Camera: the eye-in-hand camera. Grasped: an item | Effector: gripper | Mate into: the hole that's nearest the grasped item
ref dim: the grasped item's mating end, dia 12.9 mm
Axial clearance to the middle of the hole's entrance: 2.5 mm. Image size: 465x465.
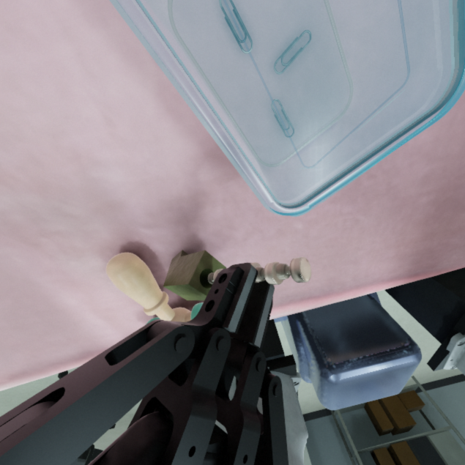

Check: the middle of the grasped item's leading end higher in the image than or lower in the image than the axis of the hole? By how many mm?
0.4 mm lower
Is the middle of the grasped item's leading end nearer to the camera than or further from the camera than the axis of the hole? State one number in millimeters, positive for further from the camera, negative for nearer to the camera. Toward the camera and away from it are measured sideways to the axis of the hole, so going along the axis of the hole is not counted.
1.8
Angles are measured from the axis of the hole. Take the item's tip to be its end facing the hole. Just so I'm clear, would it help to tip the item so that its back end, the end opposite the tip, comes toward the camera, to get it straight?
No
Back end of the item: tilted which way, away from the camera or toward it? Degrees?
Toward the camera, 3.7°
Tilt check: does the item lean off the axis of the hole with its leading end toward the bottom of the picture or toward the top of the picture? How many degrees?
0.5° up
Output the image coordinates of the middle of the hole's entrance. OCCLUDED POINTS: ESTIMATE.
[207, 278]
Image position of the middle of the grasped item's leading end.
[211, 278]
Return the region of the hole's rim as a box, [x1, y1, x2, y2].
[199, 268, 215, 288]
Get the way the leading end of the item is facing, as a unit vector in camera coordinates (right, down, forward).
[-0.70, 0.21, 0.68]
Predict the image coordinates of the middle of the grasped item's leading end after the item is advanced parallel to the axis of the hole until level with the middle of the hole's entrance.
[209, 278]
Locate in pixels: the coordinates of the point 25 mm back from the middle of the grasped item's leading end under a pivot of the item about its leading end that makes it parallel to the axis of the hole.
[233, 276]
